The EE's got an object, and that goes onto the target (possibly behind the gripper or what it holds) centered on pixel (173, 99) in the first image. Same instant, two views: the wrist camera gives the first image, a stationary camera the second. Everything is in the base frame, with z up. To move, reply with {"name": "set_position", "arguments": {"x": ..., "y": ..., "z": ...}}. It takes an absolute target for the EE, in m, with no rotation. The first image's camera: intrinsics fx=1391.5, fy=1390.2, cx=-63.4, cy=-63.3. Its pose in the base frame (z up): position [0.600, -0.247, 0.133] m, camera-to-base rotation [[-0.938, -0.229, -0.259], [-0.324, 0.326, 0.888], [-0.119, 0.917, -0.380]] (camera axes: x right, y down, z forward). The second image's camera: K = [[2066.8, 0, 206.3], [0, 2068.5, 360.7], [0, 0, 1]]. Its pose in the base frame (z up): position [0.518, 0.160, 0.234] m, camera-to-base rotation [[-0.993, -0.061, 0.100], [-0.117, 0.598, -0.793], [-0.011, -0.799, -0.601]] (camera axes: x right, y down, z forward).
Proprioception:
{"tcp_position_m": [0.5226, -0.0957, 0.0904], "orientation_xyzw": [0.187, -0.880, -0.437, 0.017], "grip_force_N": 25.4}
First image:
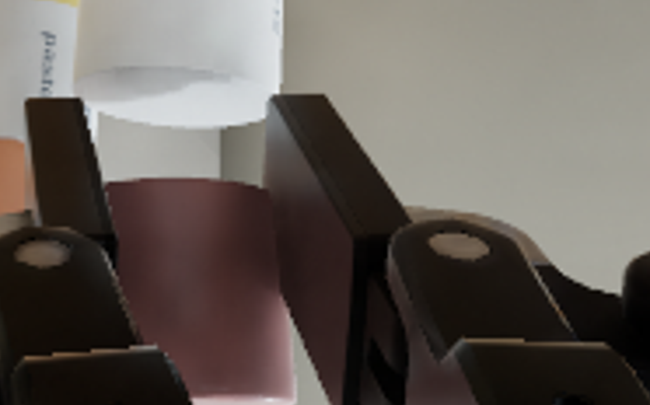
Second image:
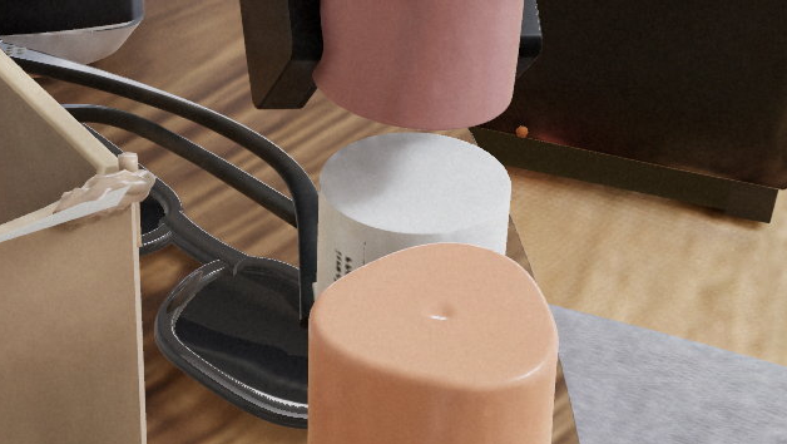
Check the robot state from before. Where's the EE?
[0.5226, -0.0957, 0.0904]
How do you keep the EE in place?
{"name": "set_position", "arguments": {"x": 0.5226, "y": -0.0957, "z": 0.0904}}
